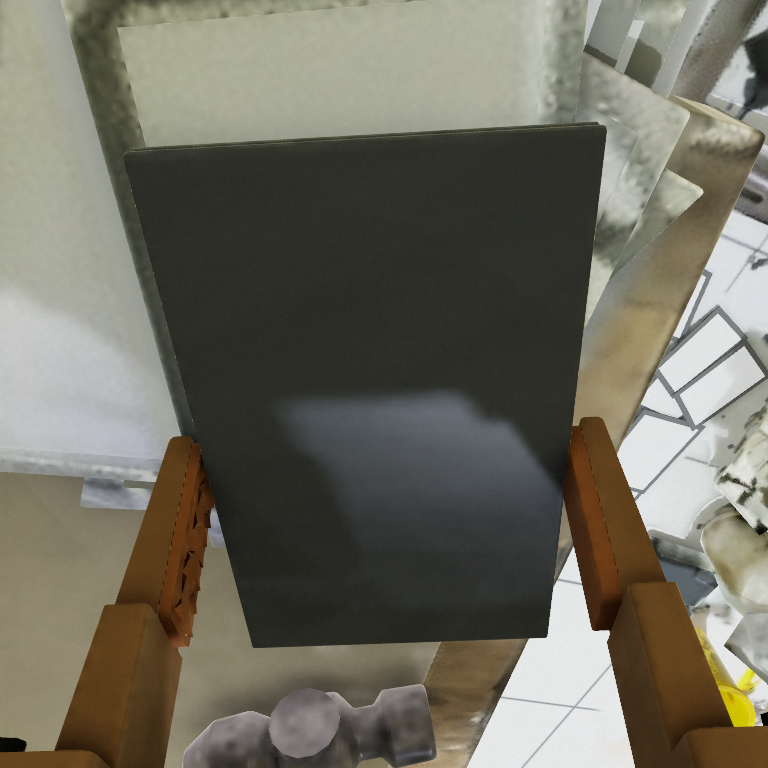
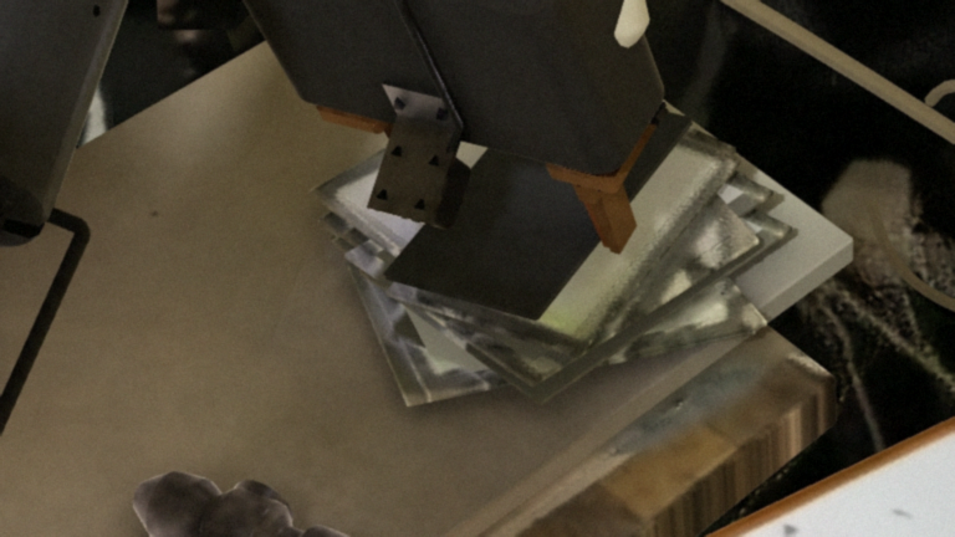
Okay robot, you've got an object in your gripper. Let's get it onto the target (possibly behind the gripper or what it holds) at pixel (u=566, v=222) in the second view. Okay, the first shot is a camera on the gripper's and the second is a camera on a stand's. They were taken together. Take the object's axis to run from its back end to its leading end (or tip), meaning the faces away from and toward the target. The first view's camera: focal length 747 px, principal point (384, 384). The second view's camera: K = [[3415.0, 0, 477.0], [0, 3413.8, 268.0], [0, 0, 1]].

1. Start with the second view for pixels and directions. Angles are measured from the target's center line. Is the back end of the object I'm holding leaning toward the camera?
No.
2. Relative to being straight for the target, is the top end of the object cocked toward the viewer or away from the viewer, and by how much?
Away from the viewer, 3°
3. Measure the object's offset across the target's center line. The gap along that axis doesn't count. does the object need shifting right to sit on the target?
yes
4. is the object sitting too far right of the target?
no
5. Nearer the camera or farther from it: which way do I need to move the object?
Farther from it.
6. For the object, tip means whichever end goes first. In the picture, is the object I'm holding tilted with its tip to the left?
No
